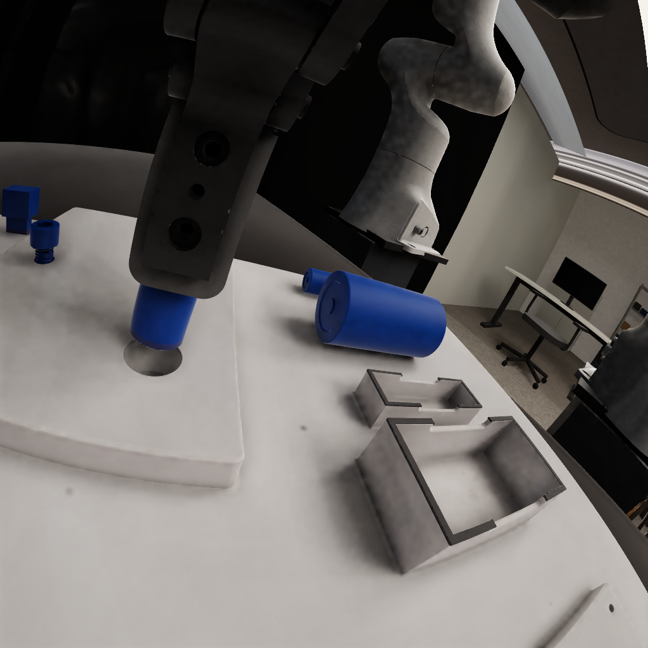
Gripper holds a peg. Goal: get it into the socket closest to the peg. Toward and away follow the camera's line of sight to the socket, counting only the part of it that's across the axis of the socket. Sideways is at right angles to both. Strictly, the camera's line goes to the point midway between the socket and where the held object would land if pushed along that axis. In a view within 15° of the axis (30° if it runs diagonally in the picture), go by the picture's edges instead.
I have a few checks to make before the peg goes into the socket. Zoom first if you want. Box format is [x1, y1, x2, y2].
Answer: [80, 240, 230, 390]
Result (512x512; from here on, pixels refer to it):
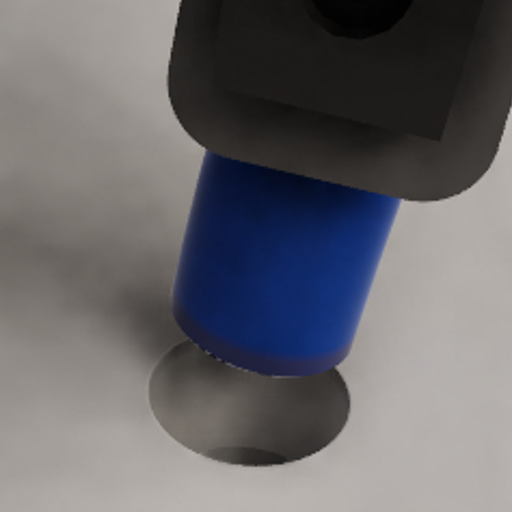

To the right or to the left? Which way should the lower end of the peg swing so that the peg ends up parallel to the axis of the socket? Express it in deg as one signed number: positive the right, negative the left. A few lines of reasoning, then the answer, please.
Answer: Lower end at (261, 321)
10 mm back along its center line: (290, 217)
If it were straight, that would be at (272, 217)
The difference has a component of 18.1 px to the right
At about 12.28 px/mm, that's 18.1 / 12.28 = 1.5 mm
Its back end leans asin(1.5 / 10) = 9° that way, so its lower end points to the left
=> 9

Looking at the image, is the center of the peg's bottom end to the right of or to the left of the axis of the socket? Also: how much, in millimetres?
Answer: 0.5 mm right

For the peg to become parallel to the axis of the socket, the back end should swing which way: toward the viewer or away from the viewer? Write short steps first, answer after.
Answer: If it were straight, the peg would be seen about 54° from end-on
It's seen about 58° from end-on
Its back end leans 58 - 54 = 4° away from the viewer, so its lower end points toward the viewer
=> toward

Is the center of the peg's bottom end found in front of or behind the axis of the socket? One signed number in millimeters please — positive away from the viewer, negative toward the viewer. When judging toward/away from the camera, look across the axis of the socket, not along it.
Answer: 5.3
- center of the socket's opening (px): (249, 392)
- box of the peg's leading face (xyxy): [168, 267, 351, 381]
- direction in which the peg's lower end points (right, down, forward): [-0.46, 0.83, 0.32]
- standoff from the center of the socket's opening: 3.3 mm
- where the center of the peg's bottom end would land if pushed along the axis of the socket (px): (258, 352)
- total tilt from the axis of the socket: 9°
